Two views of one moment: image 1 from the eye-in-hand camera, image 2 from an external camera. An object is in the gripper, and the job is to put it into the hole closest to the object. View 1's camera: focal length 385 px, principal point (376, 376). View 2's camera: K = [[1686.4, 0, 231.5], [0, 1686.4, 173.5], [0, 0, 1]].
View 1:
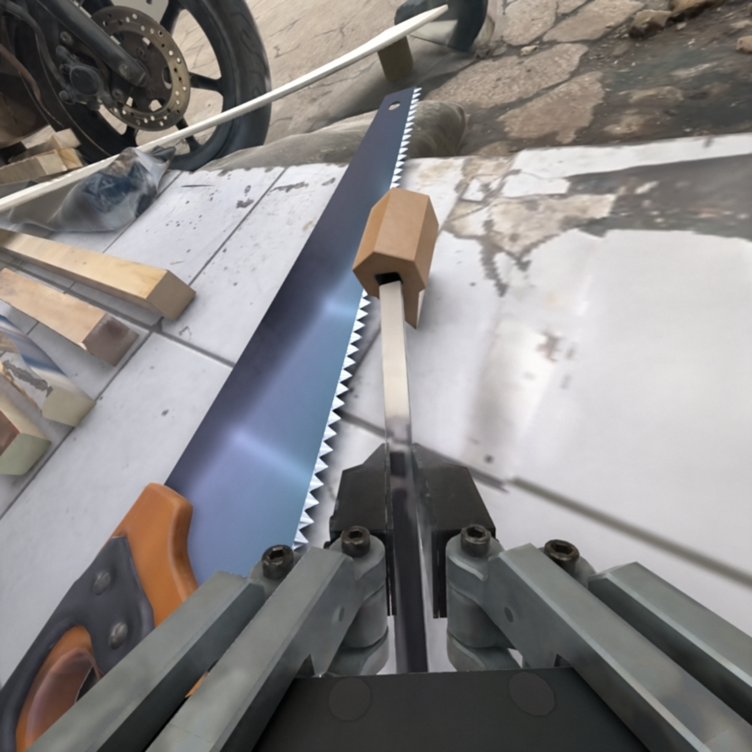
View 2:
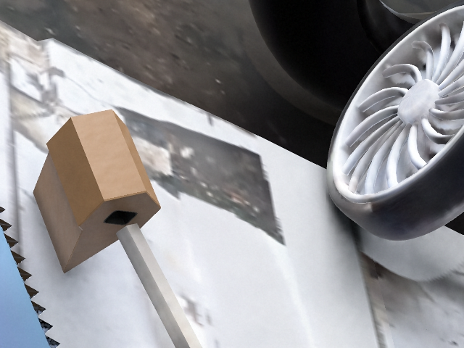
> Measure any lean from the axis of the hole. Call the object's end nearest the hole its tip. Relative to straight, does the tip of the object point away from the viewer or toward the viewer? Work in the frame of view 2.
toward
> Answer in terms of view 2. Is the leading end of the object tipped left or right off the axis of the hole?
left
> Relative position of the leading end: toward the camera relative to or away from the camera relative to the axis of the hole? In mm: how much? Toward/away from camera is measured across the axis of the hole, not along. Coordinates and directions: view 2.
away, 1.6 mm
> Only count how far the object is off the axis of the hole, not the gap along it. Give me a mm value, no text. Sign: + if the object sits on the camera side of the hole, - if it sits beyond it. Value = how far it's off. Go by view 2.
-1.6
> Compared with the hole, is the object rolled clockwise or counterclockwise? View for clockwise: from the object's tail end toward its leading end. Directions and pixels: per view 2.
clockwise
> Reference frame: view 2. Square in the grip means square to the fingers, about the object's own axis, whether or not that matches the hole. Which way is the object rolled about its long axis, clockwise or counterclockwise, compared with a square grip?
counterclockwise
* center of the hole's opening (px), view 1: (388, 279)
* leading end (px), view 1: (390, 287)
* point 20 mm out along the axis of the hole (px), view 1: (379, 315)
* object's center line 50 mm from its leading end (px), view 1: (397, 388)
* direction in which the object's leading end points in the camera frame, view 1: [-0.03, -0.88, 0.47]
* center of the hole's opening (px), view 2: (120, 217)
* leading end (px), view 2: (125, 227)
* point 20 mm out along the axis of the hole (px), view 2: (137, 260)
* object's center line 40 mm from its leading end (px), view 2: (172, 316)
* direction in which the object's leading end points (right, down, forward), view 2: [-0.47, -0.84, 0.26]
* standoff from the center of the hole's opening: 4.0 mm
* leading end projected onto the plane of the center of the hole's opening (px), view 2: (122, 219)
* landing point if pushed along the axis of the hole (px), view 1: (392, 280)
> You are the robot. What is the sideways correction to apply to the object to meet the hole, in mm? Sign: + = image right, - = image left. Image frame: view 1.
-1.7 mm
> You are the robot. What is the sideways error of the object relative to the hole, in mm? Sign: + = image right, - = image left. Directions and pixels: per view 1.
+1.7 mm
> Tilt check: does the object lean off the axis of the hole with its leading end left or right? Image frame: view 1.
left
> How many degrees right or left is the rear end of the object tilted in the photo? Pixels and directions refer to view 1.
14° right.
